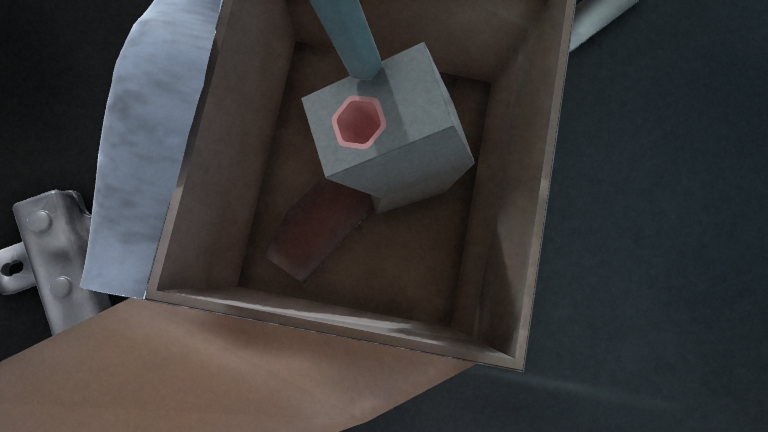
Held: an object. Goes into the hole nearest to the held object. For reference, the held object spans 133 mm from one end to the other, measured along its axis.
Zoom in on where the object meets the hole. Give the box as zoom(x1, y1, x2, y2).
zoom(270, 0, 480, 210)
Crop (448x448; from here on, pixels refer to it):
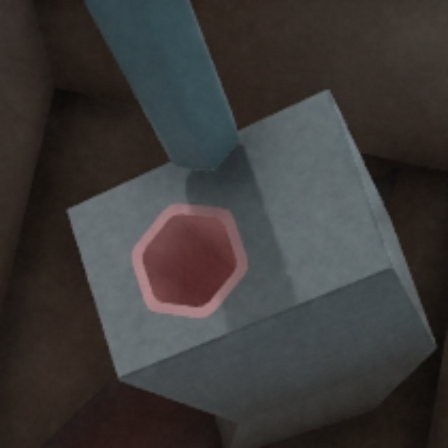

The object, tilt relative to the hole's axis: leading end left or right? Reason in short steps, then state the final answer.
Leading end at (201,137)
20 mm back along its center line: (152,30)
If it were straight, that would be at (129,53)
The difference has a component of 22.3 px right
At about 10.36 px/mm, that's 22.3 / 10.36 = 2.2 mm
Its tail end leans asin(2.2 / 20) = 6° that way, so its leading end points left
Final answer: Left

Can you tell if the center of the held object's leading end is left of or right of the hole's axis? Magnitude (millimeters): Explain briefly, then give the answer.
Leading end at (201,137), hole at (188,260)
Gap along the axis ≈ 2.0 mm
Pushed straight in, it lands at (207,144)
Its miss has a component of 18.8 px right
Scale that way ≈ 8.47 px/mm
Offset = 18.8 / 8.47 = 2.2 mm
Final answer: Right, 2.2 mm

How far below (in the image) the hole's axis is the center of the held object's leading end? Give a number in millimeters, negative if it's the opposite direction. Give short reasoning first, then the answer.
Leading end at (201,137), hole at (188,260)
Gap along the axis ≈ 2.0 mm
Pushed straight in, it lands at (207,144)
Its miss has a component of 113.9 px up in the image
Scale that way ≈ 8.73 px/mm
Offset = 113.9 / 8.73 = 13.0 mm
Final answer: -13.0

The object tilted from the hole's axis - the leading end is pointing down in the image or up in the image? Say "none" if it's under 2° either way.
Down

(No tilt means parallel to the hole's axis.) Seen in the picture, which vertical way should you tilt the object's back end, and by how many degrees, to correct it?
Down, 5°
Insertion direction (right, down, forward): [0.29, 0.07, 0.96]
